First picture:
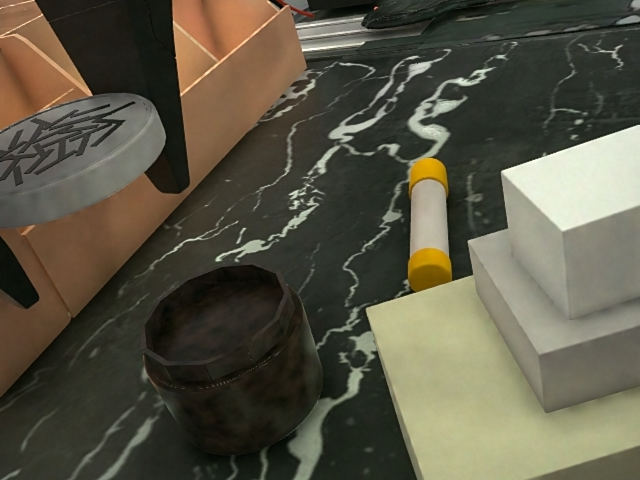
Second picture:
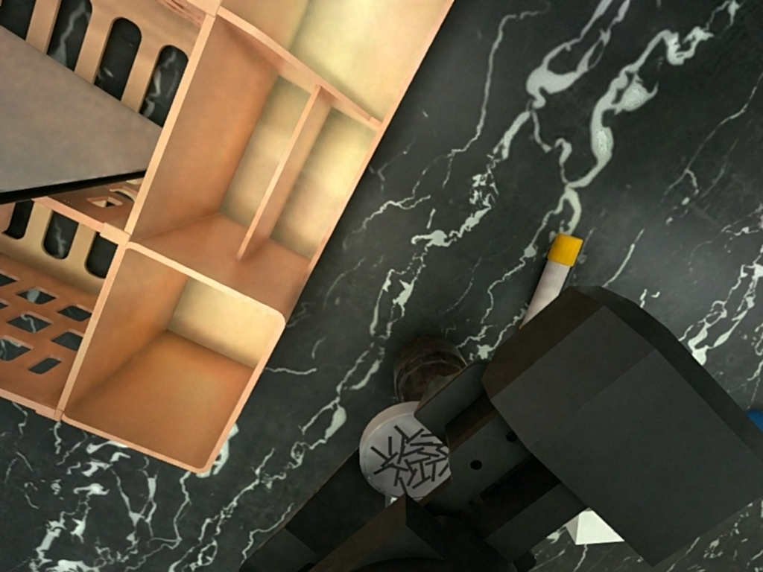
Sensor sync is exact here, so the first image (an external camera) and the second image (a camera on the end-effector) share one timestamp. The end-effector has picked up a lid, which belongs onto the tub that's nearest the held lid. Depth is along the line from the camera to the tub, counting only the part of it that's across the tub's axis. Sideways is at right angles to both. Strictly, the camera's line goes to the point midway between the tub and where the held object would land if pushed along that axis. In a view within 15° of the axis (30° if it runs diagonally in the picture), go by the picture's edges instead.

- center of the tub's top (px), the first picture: (213, 309)
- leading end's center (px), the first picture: (69, 169)
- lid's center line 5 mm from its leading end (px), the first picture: (59, 151)
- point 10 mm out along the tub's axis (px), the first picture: (200, 280)
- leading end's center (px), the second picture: (412, 445)
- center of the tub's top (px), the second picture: (435, 393)
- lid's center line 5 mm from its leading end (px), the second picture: (414, 453)
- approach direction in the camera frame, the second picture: [-0.03, -0.29, 0.96]
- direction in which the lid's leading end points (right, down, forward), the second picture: [-0.06, -0.34, 0.94]
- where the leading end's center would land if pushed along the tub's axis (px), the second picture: (403, 388)
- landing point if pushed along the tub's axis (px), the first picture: (149, 320)
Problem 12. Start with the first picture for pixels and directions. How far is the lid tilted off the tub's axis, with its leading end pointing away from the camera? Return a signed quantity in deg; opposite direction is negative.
3
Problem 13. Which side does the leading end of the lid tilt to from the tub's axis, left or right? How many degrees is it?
left, 1°
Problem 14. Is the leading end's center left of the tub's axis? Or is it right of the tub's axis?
left
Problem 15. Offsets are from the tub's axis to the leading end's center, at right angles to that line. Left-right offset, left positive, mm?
16 mm
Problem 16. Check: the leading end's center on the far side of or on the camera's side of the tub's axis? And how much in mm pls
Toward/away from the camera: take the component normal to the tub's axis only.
far side, 9 mm
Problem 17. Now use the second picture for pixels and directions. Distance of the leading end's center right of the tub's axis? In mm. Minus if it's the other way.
-17
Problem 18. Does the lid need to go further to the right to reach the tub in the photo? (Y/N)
Y
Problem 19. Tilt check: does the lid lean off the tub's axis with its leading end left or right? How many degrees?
left, 1°
